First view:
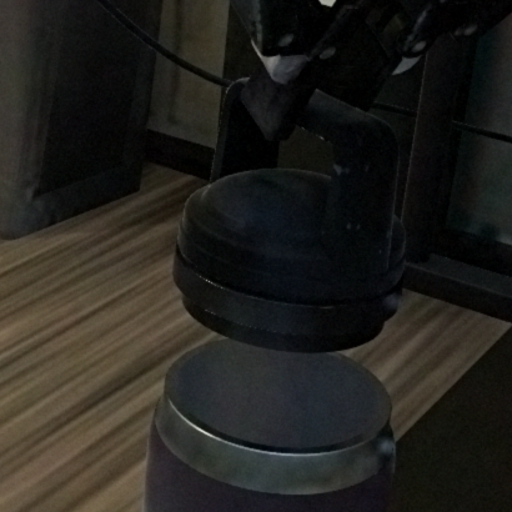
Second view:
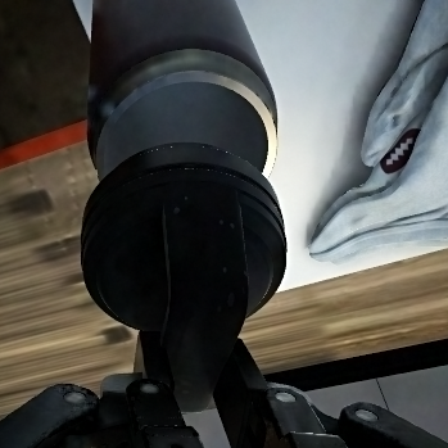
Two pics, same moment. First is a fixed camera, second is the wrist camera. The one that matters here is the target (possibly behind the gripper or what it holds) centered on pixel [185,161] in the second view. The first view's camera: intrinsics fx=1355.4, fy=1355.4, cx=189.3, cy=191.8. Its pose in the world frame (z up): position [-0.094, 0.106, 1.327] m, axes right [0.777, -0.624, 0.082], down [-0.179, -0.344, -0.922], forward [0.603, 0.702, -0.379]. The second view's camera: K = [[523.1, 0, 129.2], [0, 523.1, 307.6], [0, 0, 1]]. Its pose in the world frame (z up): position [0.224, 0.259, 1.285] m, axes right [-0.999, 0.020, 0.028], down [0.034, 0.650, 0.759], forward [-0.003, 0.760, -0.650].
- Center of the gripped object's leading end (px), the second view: [179, 217]
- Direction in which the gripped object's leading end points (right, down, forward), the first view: [-0.10, 0.93, 0.34]
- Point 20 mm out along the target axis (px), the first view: [284, 339]
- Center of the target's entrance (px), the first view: [278, 390]

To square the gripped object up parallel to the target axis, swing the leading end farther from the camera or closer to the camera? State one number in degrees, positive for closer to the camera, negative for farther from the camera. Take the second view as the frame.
-1
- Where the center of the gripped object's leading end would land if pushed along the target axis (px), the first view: [274, 377]
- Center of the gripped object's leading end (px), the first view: [282, 305]
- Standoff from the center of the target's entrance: 28.1 mm
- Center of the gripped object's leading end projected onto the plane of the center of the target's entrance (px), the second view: [173, 176]
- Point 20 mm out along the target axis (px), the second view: [190, 189]
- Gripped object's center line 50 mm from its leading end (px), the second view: [186, 313]
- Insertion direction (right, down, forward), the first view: [-0.08, 0.92, 0.38]

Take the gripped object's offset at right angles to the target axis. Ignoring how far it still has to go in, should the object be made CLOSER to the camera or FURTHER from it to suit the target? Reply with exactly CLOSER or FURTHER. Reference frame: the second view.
CLOSER

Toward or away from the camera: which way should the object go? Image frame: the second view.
Toward the camera

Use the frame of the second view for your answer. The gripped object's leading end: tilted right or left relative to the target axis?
Right

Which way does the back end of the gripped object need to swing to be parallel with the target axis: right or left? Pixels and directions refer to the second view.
Right
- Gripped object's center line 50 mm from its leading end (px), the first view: [302, 167]
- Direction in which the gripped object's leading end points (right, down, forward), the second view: [0.01, -0.77, 0.64]

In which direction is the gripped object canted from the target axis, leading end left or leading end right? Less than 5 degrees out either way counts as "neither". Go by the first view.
neither

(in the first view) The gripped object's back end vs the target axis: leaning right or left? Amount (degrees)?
Right, 1 degree
